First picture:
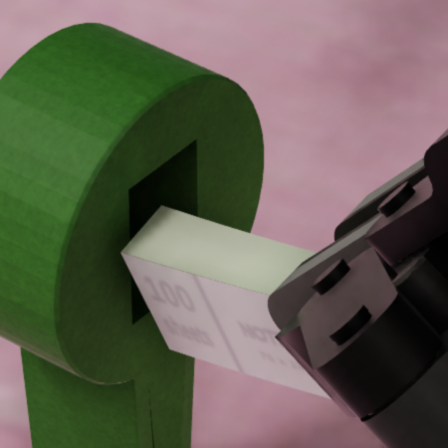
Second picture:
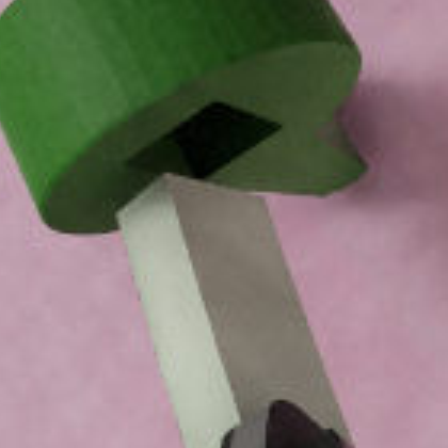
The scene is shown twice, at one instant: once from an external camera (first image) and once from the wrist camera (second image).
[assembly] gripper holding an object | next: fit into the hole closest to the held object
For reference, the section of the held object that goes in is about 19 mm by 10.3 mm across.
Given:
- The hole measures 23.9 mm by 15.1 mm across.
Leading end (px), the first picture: (165, 277)
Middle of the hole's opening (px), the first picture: (164, 232)
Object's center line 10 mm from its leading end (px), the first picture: (218, 291)
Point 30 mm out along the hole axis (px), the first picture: (335, 313)
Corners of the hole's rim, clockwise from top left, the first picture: (128, 189), (196, 138), (198, 273), (132, 325)
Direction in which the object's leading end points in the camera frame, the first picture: [-0.70, -0.17, 0.69]
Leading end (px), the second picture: (191, 205)
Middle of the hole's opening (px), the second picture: (206, 144)
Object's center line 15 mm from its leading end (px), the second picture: (228, 307)
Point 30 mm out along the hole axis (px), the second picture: (318, 357)
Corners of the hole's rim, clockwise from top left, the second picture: (118, 165), (215, 99), (285, 126), (198, 183)
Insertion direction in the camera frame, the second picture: [-0.42, -0.78, 0.45]
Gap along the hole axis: 5.2 mm
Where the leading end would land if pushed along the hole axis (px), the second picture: (174, 171)
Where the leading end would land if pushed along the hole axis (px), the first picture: (136, 263)
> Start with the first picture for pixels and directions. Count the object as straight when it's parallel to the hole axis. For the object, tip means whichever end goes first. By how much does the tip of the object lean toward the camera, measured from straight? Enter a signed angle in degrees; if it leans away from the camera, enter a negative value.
-11°
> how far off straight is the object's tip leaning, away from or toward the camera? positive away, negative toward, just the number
+11°
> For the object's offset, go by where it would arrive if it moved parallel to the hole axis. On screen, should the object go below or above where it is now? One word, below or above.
above
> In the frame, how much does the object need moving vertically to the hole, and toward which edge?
5.7 mm, toward the top edge
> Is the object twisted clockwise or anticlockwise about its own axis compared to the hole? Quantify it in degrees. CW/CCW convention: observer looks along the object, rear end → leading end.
14° anticlockwise
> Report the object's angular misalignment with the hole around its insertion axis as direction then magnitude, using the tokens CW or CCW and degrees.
CCW 14
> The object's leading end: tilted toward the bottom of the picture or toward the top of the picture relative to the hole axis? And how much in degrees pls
8° down
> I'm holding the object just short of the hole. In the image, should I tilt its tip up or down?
Up
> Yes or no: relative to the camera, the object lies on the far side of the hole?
No
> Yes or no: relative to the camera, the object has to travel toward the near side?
No
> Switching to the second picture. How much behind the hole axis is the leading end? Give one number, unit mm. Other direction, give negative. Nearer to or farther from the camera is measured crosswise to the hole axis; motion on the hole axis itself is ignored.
3.7
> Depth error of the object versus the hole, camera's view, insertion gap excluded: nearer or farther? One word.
farther
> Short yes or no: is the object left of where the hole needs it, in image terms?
Yes
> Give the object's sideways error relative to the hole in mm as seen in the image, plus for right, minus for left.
-5.4 mm
